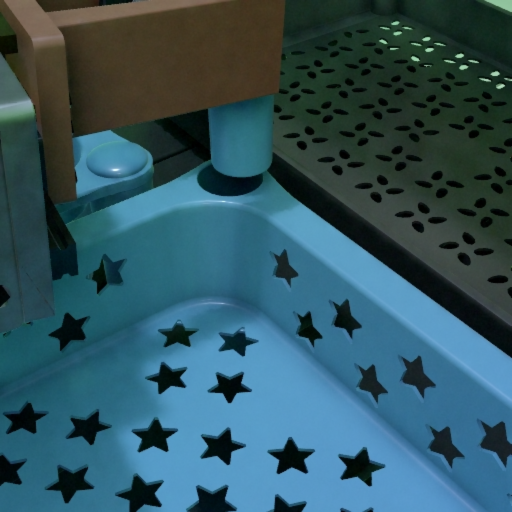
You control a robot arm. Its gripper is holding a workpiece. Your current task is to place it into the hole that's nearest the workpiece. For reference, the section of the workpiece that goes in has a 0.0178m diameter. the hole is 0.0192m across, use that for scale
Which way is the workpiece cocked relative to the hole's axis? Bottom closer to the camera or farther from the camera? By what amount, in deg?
1° closer

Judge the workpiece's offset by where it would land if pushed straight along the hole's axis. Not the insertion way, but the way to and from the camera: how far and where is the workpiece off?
1.8 mm too close to the camera

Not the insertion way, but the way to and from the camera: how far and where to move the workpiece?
1.8 mm farther from the camera

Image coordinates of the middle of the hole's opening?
[230, 176]

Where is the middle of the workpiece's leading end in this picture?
[241, 163]

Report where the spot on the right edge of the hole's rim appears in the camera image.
[263, 176]

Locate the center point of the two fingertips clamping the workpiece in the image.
[248, 20]

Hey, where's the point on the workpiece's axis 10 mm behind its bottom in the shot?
[241, 133]

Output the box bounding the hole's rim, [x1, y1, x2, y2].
[197, 159, 263, 195]

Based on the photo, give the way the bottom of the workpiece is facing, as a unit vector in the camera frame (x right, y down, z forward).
[0.01, 0.79, 0.61]

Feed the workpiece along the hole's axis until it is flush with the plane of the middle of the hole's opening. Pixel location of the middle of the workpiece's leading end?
[242, 180]

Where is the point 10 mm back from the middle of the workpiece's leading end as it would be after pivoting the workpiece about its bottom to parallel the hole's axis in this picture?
[241, 133]

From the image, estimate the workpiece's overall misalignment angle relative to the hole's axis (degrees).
1
